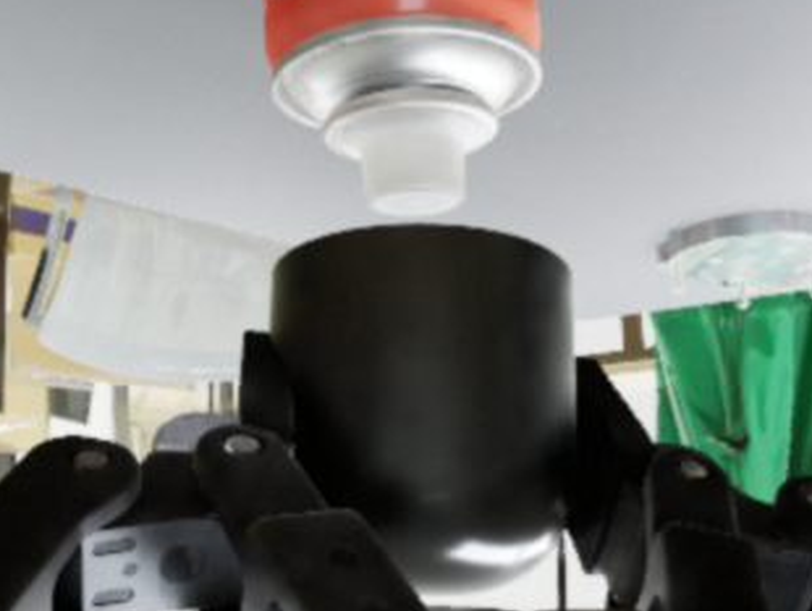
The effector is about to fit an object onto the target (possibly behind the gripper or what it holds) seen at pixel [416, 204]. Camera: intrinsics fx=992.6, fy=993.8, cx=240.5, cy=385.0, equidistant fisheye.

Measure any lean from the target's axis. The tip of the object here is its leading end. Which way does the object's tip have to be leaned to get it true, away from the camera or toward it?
Toward

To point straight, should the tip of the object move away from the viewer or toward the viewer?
toward

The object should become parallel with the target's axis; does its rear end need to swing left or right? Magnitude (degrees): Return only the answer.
right, 4°

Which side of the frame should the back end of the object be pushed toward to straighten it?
Right

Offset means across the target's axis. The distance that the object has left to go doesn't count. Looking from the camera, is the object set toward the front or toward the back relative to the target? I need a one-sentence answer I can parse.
It is set toward the front.
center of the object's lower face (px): (422, 282)
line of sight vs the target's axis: 74°
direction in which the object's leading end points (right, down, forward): [0.06, -0.97, 0.23]
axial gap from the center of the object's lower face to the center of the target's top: 15.2 mm
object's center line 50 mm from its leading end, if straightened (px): (435, 575)
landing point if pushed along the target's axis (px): (416, 197)
